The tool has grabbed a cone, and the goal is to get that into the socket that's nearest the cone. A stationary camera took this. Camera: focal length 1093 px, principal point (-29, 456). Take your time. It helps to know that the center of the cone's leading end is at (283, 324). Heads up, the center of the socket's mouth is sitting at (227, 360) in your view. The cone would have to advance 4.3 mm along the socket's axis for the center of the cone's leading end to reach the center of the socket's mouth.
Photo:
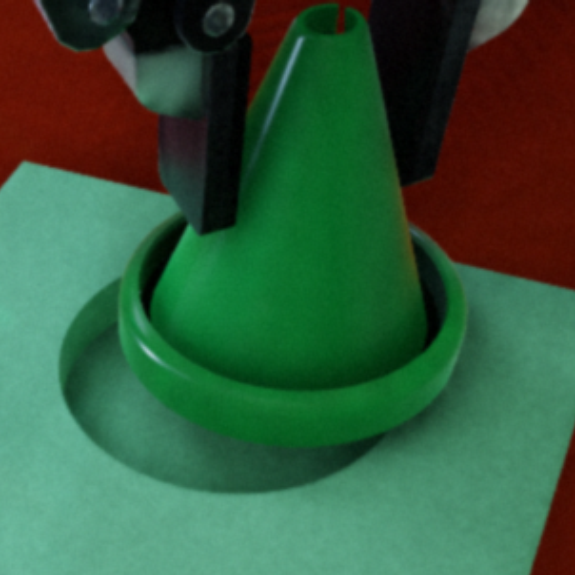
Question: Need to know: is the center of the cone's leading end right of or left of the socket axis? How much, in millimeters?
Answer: right, 10.8 mm
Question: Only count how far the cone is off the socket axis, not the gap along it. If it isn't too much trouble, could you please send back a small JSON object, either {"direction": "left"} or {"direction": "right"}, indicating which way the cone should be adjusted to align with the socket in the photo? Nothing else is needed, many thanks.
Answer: {"direction": "left"}
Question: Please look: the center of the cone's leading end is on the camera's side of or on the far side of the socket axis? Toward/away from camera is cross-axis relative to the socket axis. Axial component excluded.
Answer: far side
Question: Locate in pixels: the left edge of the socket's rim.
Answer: (61, 346)
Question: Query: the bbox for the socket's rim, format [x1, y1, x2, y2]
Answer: [58, 251, 406, 493]
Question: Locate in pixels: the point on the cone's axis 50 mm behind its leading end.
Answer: (314, 120)
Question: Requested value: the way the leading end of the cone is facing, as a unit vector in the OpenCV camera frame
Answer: [0.10, 0.64, 0.76]
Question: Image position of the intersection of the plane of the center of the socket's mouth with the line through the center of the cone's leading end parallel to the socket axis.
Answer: (281, 339)
